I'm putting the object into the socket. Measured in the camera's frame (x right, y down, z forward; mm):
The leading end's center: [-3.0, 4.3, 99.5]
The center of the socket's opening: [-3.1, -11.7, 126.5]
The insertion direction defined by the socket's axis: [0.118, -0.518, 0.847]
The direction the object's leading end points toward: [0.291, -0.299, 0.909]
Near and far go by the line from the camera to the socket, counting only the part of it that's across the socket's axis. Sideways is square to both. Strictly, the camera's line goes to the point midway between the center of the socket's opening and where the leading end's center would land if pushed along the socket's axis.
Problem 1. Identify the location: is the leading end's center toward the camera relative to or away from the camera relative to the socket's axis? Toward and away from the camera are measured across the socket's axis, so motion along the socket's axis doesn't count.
toward
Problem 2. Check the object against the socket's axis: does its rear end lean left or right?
left
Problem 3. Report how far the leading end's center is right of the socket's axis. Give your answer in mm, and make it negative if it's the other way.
3.6
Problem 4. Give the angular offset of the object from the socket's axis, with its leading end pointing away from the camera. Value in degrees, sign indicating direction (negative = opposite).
10
